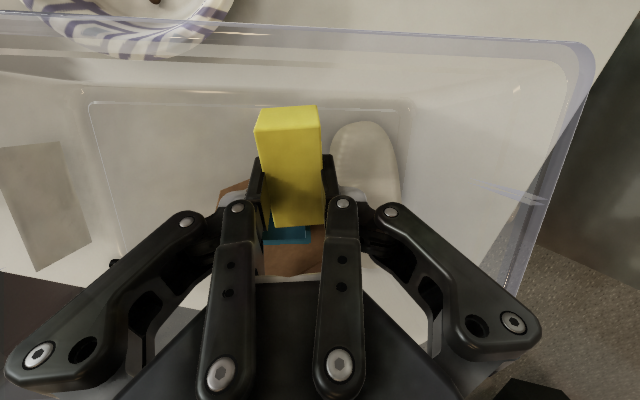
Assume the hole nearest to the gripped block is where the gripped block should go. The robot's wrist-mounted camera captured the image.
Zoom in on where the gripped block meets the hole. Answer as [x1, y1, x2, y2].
[180, 100, 390, 310]
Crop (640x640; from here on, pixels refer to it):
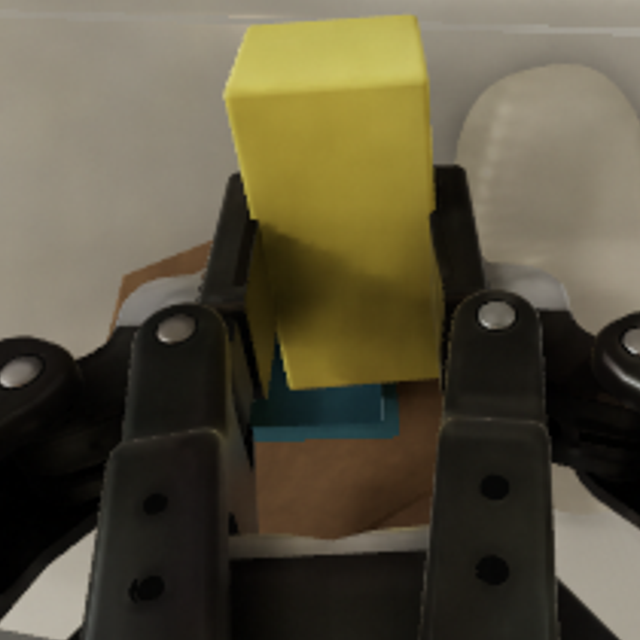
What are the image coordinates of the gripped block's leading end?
(366, 336)
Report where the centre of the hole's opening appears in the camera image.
(299, 354)
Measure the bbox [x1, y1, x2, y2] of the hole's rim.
[206, 290, 383, 429]
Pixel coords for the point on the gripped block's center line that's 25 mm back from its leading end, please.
(353, 235)
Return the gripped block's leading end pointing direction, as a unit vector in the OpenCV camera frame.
[0.05, 0.78, 0.62]
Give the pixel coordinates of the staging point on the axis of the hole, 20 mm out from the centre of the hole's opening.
(290, 295)
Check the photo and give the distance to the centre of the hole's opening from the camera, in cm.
16.4 cm
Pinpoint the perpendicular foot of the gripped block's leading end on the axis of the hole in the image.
(296, 333)
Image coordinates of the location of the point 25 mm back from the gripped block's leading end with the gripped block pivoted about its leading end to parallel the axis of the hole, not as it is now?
(363, 254)
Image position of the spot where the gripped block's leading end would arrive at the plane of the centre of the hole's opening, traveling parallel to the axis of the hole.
(366, 357)
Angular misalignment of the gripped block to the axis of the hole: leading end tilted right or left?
Right
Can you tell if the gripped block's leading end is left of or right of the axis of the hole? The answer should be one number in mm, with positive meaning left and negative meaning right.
-14
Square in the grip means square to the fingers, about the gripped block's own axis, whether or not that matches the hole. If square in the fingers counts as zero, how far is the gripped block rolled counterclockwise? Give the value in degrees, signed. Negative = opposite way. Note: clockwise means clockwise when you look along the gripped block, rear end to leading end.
1
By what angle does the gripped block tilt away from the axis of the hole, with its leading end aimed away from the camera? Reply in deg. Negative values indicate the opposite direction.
-13
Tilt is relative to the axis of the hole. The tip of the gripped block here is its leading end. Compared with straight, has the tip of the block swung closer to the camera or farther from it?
closer
